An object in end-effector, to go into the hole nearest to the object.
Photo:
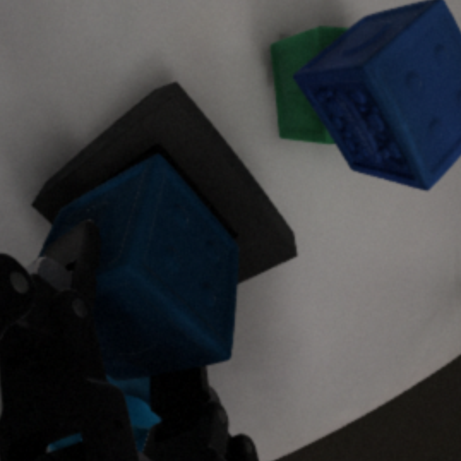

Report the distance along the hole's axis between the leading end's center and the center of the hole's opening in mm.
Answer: 12 mm

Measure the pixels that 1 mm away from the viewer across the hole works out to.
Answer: 1.8

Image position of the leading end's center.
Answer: (149, 225)

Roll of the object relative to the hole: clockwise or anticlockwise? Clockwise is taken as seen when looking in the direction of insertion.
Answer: Clockwise

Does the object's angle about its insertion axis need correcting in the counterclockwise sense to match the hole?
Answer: Yes.

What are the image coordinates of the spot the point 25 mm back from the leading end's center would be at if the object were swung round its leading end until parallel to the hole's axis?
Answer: (138, 266)

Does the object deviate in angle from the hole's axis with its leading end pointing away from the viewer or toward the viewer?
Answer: Toward

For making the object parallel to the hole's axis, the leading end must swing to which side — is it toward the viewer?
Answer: No

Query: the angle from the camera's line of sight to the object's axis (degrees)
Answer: 46

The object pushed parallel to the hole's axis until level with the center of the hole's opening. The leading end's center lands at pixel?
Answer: (153, 208)

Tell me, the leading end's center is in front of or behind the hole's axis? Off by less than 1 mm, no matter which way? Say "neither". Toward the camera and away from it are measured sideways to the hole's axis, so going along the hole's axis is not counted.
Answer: In front

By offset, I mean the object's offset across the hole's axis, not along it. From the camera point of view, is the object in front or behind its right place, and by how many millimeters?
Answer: In front, 7 mm

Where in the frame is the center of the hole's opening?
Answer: (151, 221)
